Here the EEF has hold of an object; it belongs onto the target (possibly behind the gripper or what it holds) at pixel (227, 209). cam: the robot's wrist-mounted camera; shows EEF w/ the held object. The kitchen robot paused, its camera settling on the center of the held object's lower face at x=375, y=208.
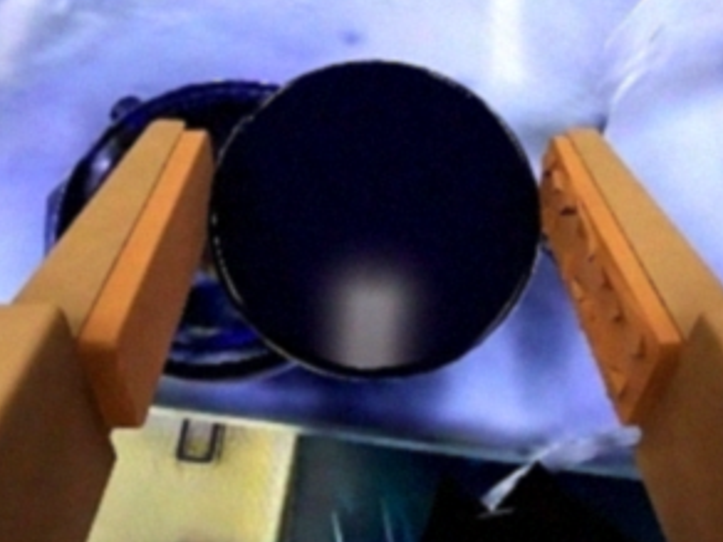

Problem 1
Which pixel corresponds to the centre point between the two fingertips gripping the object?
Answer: x=376, y=169

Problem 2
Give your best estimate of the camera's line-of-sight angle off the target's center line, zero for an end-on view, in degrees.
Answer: 26 degrees

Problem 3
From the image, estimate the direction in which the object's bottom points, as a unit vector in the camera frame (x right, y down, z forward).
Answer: [-0.05, 0.38, 0.92]

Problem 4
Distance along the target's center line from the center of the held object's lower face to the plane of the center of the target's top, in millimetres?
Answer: 9.6 mm

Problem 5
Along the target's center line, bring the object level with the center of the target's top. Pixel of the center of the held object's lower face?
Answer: x=370, y=235

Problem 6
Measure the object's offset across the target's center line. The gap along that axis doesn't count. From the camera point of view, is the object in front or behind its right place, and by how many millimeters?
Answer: In front, 6.6 mm

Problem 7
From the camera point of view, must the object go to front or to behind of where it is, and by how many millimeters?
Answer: To behind, 6.6 mm

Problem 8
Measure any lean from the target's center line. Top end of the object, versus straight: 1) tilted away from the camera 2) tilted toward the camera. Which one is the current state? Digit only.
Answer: 2

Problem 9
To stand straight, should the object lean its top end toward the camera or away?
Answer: away

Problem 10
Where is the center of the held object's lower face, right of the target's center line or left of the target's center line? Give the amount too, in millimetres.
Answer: right, 20.9 mm

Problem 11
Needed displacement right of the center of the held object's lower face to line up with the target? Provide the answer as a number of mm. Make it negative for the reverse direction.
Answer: -20.9
